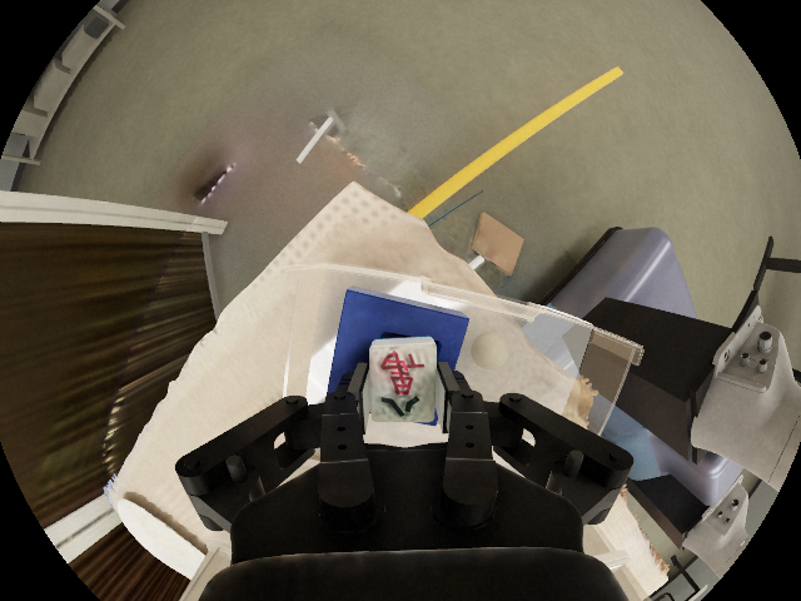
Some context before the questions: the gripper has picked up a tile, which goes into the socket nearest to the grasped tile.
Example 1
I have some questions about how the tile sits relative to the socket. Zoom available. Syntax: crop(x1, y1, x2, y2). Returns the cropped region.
crop(300, 270, 470, 440)
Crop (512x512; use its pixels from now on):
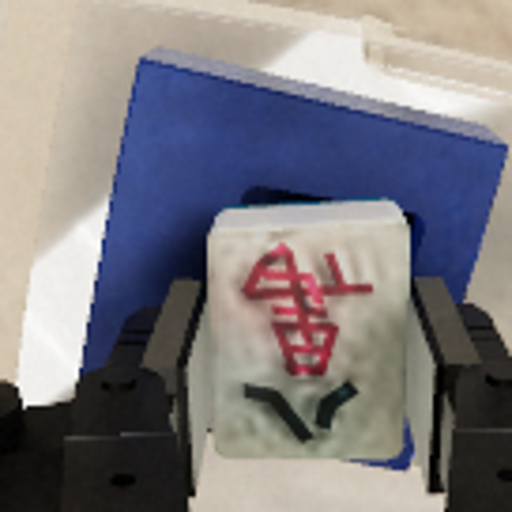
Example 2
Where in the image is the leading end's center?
(307, 311)
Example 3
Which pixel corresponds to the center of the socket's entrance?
(309, 308)
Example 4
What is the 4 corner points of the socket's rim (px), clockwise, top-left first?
(246, 175), (428, 217), (366, 426), (196, 390)
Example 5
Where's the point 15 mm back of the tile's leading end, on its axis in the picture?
(308, 339)
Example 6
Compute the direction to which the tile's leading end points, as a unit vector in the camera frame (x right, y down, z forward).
[0.00, -0.09, 1.00]
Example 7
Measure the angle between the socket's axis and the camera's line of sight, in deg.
22°
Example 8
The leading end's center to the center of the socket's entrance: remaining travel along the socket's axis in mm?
1.8 mm
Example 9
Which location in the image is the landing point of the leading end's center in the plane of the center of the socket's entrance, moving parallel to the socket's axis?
(307, 307)
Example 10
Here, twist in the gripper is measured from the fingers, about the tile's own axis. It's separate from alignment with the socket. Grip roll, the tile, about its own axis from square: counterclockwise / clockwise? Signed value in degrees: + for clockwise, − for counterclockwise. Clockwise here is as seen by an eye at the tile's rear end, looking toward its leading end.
0
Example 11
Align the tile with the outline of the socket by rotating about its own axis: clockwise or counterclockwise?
Clockwise
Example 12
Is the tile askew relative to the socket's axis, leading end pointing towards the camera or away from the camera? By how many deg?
Away, 3°
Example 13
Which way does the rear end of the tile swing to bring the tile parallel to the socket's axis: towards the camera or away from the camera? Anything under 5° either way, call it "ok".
ok
